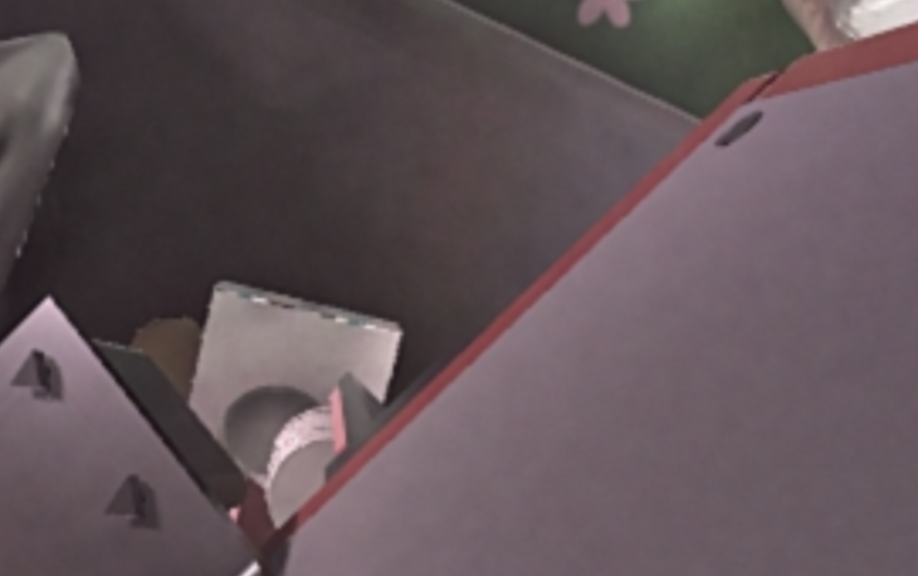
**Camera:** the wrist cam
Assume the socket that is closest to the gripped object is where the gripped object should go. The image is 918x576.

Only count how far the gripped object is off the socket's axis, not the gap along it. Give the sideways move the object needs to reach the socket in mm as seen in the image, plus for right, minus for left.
-12.6 mm
